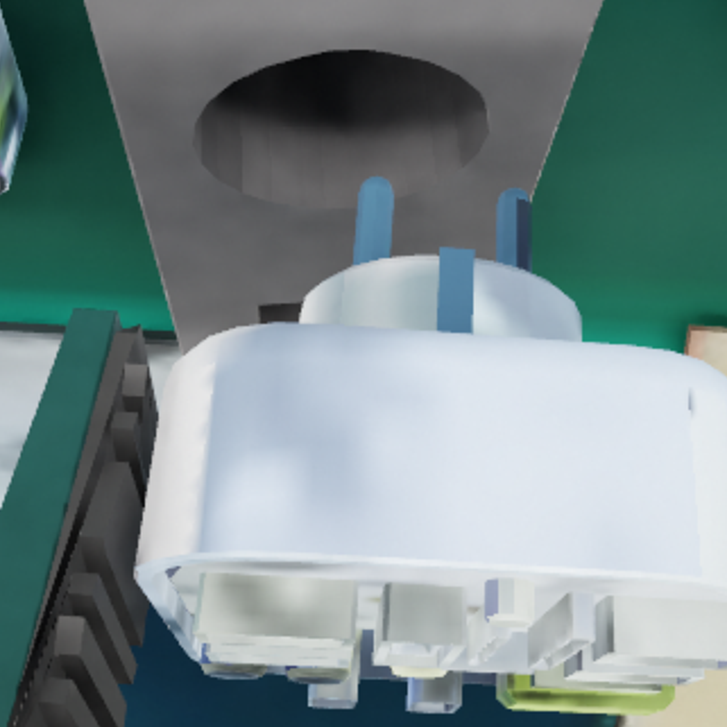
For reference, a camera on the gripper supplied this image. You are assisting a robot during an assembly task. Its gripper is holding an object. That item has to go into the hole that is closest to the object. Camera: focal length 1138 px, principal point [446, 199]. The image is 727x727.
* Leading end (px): [446, 185]
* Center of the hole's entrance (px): [344, 138]
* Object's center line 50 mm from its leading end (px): [431, 557]
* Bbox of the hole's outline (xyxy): [193, 50, 489, 208]
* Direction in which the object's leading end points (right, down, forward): [0.03, -0.87, 0.49]
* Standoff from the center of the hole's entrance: 5.9 mm
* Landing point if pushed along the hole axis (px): [441, 148]
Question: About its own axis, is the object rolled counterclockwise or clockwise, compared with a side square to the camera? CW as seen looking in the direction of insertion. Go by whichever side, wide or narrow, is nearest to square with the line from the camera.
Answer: Clockwise
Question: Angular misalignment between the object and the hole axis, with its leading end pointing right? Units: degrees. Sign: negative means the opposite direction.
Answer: 8
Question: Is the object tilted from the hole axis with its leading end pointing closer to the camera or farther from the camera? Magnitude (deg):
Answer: Farther, 1 degree
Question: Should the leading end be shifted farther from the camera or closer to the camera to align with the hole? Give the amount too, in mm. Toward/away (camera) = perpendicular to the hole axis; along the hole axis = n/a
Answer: Closer, 5.6 mm
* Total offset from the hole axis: 14.3 mm
